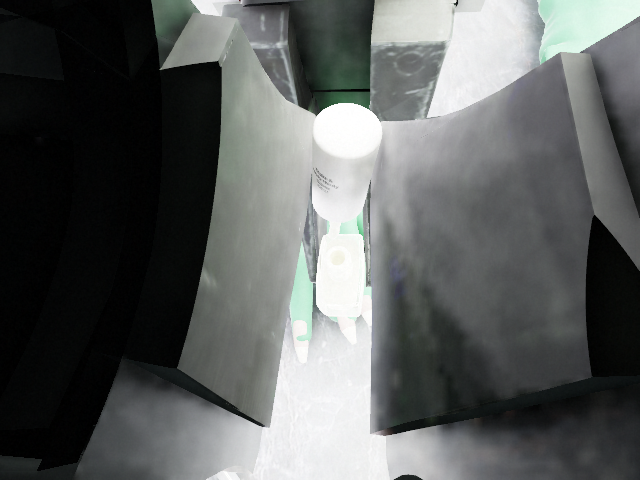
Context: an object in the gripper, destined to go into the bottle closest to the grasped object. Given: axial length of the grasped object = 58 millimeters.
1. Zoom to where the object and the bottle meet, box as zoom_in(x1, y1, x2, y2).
zoom_in(270, 180, 390, 300)
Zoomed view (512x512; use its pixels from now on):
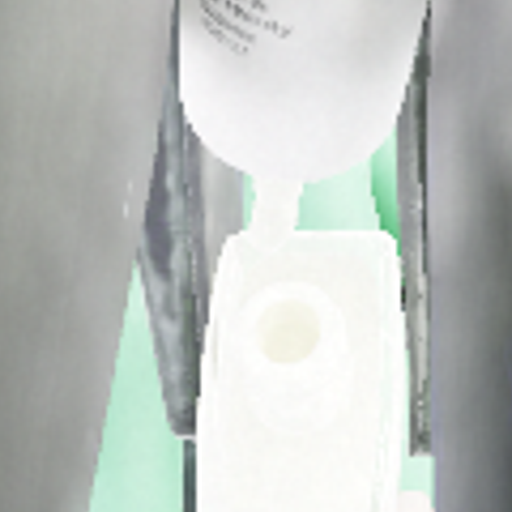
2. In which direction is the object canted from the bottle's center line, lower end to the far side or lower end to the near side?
far side
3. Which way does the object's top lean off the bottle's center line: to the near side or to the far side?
near side
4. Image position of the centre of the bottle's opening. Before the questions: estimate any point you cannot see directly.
(287, 330)
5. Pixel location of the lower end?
(270, 242)
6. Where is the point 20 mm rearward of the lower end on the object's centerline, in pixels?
(284, 131)
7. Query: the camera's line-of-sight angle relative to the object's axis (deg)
24°
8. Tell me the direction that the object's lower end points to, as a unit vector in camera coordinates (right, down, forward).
[-0.02, 0.40, 0.92]
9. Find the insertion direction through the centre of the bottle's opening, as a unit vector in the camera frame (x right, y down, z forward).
[0.11, 0.41, 0.90]
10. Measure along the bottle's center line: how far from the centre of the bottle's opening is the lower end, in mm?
21.4 mm
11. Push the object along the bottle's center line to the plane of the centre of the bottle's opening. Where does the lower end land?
(287, 333)
